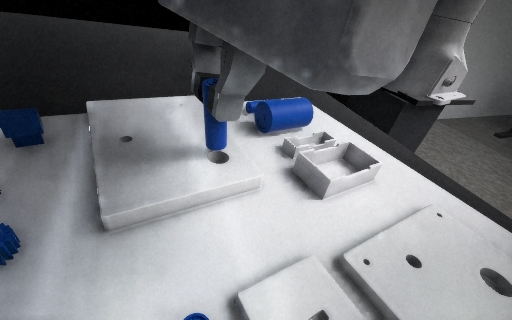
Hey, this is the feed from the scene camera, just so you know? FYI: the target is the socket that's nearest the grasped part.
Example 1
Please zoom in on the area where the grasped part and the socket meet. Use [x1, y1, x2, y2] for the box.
[180, 80, 280, 180]
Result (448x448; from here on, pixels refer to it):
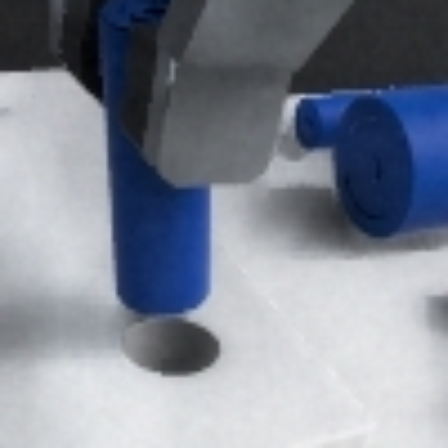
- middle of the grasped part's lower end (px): (163, 290)
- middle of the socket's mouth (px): (171, 345)
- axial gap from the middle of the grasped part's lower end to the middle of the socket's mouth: 8.5 mm
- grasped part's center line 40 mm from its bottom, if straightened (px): (181, 69)
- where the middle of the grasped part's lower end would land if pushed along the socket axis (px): (159, 330)
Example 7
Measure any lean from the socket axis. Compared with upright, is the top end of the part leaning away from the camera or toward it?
toward
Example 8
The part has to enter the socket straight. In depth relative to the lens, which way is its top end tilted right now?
Toward the lens
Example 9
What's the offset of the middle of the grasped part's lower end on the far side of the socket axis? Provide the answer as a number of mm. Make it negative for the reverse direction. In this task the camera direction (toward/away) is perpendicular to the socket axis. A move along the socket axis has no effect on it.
4.0
